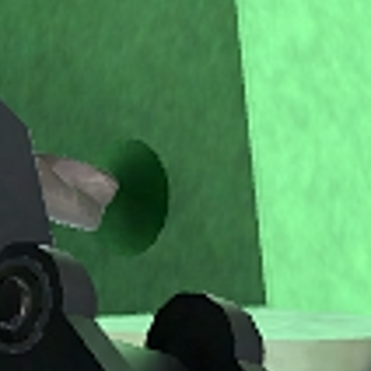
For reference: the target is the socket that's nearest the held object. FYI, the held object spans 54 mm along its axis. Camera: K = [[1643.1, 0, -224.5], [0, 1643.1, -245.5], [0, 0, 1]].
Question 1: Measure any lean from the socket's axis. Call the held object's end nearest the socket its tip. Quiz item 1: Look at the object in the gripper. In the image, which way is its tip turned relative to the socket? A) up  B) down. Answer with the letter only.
B

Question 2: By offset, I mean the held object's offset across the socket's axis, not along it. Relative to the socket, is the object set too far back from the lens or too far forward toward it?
Too far forward toward the lens, 3 mm.

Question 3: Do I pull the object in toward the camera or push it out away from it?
Push it out away from the camera, 3 mm.

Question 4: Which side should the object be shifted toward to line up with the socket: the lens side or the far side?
the far side
